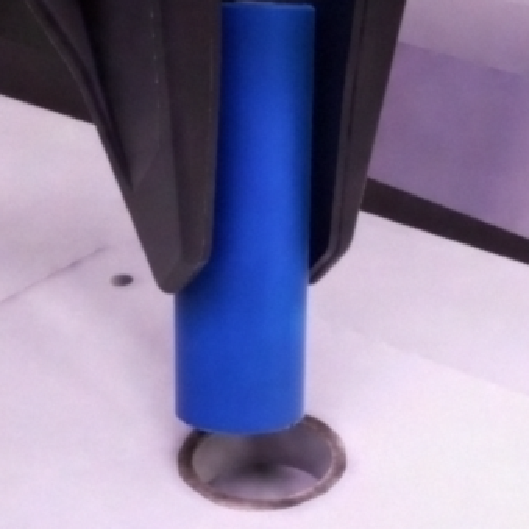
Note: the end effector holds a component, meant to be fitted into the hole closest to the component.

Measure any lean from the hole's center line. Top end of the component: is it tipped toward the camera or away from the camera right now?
away
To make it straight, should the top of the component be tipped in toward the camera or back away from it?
It should be tipped 17 degrees in toward the camera.
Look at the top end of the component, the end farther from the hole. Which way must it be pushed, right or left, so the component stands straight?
Left
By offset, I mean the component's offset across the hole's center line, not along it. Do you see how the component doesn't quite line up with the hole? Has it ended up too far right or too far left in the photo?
It's ended up too far left.
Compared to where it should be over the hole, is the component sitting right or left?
left
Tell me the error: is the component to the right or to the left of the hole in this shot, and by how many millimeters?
To the left, 3 millimeters
